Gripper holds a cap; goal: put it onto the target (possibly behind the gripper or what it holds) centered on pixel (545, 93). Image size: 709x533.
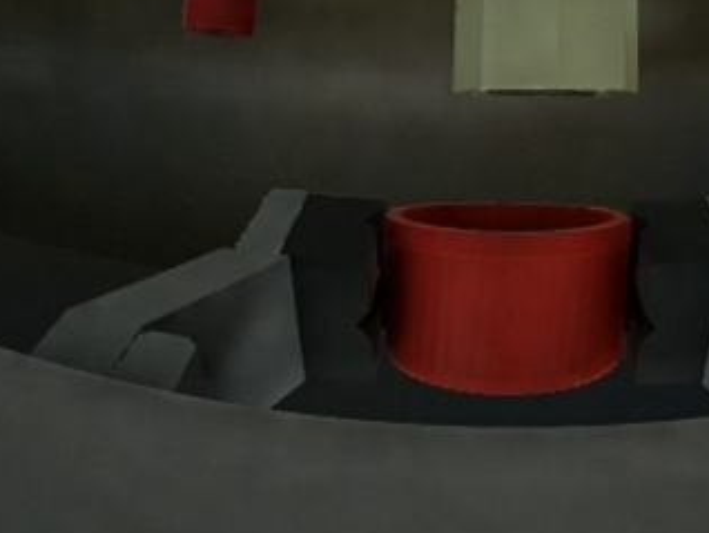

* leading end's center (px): [507, 215]
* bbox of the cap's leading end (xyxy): [380, 202, 633, 234]
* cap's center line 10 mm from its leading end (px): [505, 292]
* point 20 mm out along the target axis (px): [542, 237]
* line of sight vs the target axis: 87 degrees
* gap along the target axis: 16.0 mm
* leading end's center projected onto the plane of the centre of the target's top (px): [510, 89]
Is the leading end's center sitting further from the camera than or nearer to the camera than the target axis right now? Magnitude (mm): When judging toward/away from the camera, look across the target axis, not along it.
Unclear from this view: probably between 14.0 mm nearer and 8.0 mm further. I'd look again from closer, or from another side.
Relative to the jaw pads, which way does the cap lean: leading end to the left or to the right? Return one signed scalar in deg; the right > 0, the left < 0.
0
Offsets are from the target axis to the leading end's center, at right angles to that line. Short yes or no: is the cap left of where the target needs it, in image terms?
Yes
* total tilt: 1 degree
